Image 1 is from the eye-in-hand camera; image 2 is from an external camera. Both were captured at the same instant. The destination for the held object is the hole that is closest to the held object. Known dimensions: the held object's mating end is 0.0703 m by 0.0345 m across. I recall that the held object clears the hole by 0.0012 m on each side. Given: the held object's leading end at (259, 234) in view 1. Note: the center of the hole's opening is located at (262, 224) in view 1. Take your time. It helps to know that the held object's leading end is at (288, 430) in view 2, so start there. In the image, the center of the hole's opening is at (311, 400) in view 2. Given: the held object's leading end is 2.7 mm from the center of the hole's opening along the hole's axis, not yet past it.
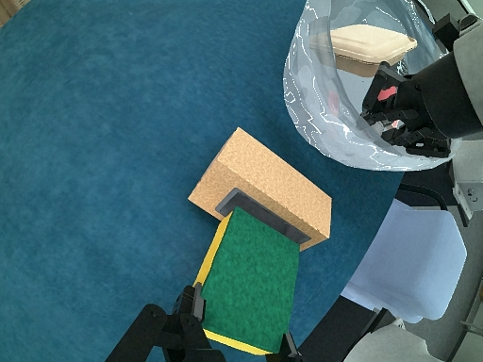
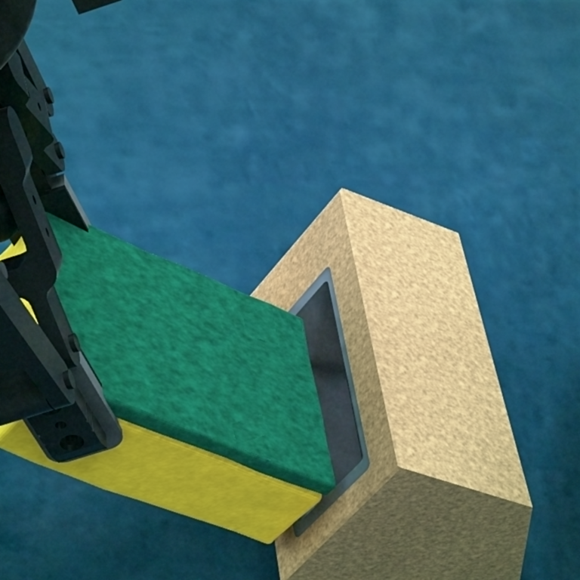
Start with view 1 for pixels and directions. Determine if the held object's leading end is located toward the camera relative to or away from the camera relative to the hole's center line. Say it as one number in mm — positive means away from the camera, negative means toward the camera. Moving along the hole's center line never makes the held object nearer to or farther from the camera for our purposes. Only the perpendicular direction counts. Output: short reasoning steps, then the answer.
View 1: leading end at (259, 234), hole at (262, 224)
View 2: leading end at (288, 430), hole at (311, 400)
Let g be the gap along the axis, d the offset away from view 1's camera, and s the offset to the right in view 1
s ≈ 0.3 mm
In view 1 it looks 9.0 mm out along the axis: 0.81 g + 0.59 d = 9.0
In view 2 it looks 11.1 mm across the axis (down is positive): 0.95 d + 0.31 s = 11.1
Solving: g = 2.7 mm, d = 11.6 mm
=> 11.6
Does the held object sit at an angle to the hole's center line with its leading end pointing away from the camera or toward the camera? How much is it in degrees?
Away, 5°
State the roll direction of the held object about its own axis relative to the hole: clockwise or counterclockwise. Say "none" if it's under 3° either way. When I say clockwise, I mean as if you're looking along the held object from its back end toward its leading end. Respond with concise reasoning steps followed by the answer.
Across its leading end, its midline runs from (227, 214) to (288, 251)
Matched to the hole, that would run from (228, 213) to (287, 251)
So it's rolled about 1° counterclockwise
=> none
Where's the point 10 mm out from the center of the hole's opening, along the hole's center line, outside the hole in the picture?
(259, 233)
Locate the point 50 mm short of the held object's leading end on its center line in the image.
(246, 282)
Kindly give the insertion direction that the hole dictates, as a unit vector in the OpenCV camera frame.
[0.30, -0.65, 0.70]
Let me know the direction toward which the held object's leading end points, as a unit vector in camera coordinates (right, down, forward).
[0.26, -0.59, 0.76]
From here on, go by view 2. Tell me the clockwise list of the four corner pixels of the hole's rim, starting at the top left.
(328, 278), (363, 458), (294, 527), (266, 347)
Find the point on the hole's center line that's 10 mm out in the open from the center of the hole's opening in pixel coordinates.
(284, 391)
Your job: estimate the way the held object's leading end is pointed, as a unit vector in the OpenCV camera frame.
[0.78, 0.35, 0.52]
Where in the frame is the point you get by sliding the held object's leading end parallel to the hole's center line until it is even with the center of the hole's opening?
(296, 432)
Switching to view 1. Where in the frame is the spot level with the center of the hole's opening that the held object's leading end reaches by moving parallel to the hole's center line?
(260, 231)
